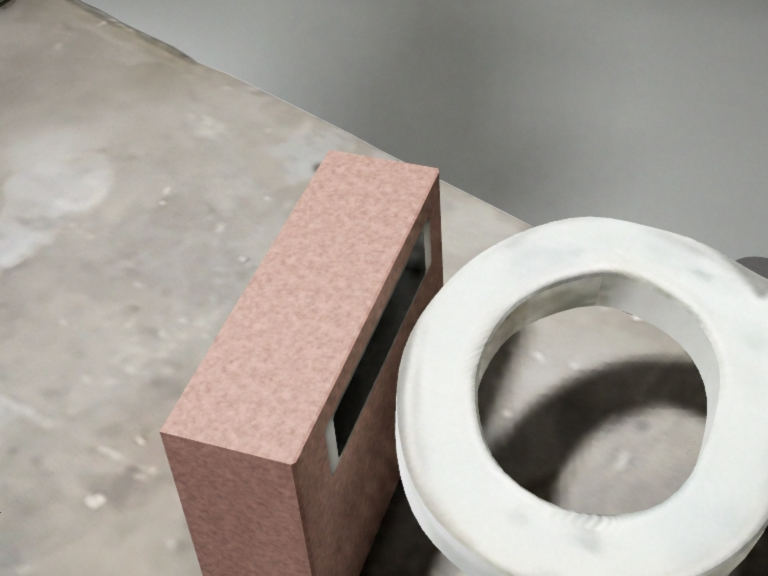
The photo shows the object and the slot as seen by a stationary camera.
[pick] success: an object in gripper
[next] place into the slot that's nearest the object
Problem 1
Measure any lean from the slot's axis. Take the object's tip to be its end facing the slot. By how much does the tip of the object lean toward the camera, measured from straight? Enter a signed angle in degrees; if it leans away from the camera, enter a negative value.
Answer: 9°
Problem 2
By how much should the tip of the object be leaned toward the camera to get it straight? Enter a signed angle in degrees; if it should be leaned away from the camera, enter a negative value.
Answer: -9°
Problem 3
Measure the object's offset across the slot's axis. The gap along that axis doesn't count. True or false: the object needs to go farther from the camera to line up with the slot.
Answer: True
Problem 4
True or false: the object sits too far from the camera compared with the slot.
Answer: False
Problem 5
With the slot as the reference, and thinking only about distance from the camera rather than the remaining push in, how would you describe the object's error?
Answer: Closer to the camera than the target
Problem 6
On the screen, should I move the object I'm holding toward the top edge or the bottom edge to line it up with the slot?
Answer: top
